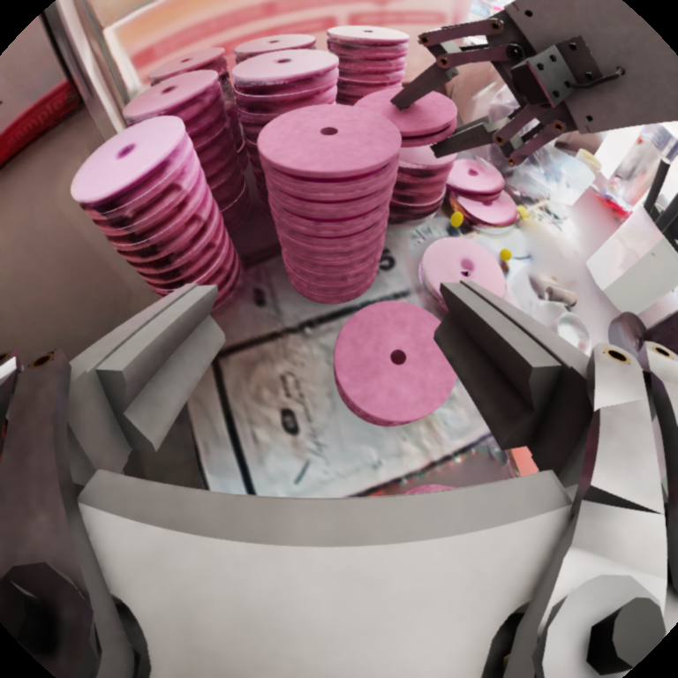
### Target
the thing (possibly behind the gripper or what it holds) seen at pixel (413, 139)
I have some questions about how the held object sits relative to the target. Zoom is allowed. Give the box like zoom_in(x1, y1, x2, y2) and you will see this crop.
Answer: zoom_in(260, 30, 490, 260)
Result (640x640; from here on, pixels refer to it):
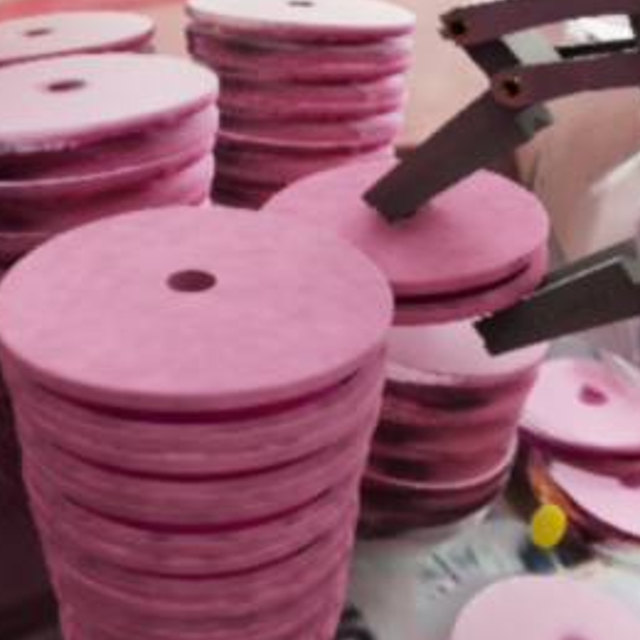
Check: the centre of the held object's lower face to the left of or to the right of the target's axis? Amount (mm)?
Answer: 11.0 mm left
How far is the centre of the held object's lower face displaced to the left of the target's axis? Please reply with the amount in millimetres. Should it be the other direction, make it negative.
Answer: 11.0
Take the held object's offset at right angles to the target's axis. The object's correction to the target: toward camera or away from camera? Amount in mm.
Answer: Away from camera, 23.3 mm.
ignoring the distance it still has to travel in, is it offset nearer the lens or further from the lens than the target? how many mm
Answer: nearer the lens, 23.3 mm
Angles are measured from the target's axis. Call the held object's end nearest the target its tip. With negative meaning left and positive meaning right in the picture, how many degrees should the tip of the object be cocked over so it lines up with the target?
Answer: -12°
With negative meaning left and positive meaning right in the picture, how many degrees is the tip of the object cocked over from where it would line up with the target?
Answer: 12°
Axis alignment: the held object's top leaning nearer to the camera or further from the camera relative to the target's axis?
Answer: Nearer
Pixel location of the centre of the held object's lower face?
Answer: (403,253)
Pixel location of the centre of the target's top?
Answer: (428,304)
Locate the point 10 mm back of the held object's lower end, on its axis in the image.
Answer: (400,226)
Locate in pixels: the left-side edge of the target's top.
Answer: (303,281)
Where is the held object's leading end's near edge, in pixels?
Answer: (389,327)
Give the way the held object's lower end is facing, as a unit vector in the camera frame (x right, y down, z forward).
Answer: [0.22, 0.34, 0.91]
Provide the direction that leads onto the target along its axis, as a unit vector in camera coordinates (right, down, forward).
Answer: [-0.01, 0.37, 0.93]
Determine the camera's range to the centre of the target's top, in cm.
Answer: 32.0 cm
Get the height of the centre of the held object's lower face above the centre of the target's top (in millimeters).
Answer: 30.4
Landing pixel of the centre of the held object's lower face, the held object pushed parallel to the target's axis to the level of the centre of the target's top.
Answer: (390,329)
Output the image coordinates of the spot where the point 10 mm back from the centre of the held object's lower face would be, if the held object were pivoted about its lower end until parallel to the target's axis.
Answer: (408,226)
